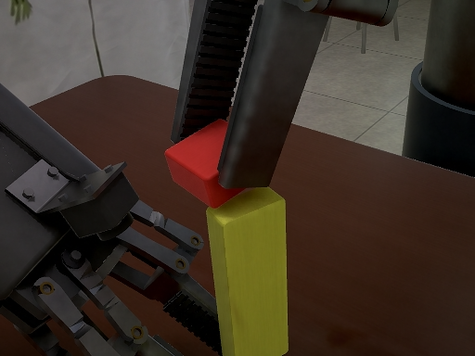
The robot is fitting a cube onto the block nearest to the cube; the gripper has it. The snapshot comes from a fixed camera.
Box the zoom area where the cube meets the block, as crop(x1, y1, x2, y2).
crop(140, 70, 350, 280)
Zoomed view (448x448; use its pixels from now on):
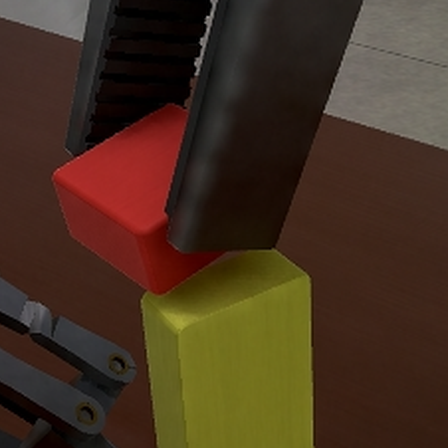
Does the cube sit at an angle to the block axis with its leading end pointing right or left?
Right
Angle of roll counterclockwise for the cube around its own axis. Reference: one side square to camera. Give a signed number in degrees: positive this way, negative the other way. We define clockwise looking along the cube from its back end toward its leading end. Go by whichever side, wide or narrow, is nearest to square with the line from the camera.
29
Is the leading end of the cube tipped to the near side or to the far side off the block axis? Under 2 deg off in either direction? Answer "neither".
Far side
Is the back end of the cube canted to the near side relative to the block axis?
Yes
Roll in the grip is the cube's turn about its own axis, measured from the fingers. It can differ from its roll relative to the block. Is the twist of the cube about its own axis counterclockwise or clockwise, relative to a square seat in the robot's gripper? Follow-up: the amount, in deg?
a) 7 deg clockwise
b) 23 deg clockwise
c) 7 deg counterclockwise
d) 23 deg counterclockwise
c
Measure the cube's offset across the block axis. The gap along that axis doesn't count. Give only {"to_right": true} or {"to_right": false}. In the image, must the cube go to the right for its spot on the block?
{"to_right": true}
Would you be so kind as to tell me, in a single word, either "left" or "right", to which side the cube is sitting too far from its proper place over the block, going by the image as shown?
left
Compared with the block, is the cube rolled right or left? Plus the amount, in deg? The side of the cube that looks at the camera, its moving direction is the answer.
7 deg right
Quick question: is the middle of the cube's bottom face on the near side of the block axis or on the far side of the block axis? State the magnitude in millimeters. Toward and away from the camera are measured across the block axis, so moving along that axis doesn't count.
15 mm to the far side
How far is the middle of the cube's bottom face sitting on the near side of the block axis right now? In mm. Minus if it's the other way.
-15
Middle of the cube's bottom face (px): (173, 226)
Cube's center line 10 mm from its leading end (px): (162, 184)
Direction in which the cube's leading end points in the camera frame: [0.18, 0.77, 0.61]
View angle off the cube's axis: 53 deg
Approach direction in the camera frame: [0.05, 0.84, 0.54]
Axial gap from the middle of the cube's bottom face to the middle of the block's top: 3 mm
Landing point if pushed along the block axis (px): (174, 240)
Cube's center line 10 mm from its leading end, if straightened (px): (169, 181)
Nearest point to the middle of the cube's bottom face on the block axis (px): (225, 268)
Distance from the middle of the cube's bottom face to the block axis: 17 mm
